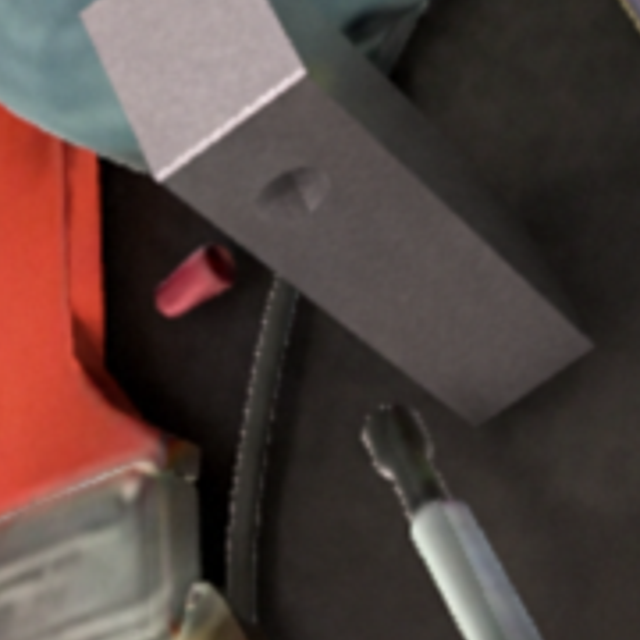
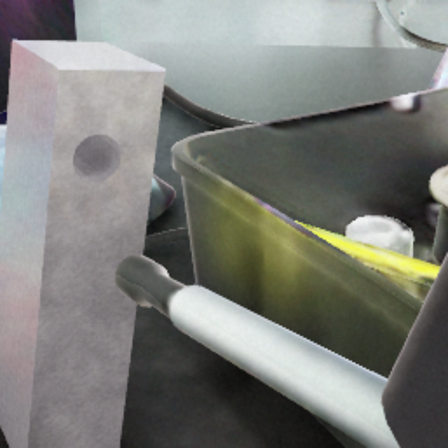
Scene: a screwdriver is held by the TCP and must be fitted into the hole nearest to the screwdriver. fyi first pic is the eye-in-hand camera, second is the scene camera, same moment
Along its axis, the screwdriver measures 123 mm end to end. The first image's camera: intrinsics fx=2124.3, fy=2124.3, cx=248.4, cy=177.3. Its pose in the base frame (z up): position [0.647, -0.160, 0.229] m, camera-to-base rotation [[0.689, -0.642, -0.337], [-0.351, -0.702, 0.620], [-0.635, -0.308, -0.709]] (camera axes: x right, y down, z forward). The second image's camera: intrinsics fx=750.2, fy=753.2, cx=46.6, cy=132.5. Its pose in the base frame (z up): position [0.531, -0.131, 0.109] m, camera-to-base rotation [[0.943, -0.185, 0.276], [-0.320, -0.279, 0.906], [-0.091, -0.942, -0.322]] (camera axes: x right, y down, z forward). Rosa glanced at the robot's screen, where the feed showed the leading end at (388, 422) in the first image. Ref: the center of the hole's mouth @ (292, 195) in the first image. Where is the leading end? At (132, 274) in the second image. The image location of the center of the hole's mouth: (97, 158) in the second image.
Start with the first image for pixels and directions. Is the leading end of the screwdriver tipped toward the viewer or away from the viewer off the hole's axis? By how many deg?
Away, 11°

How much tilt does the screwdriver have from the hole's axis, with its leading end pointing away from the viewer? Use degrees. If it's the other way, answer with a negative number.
11

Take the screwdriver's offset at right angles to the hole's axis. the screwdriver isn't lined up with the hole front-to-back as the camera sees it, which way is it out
back, away from the camera

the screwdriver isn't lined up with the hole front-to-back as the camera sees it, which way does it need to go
forward, toward the camera
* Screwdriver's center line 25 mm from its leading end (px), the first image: (483, 598)
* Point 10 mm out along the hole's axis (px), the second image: (121, 178)
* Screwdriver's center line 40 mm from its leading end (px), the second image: (355, 400)
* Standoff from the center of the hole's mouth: 2.5 cm
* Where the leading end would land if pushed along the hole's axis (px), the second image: (69, 207)
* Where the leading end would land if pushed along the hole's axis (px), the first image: (299, 248)
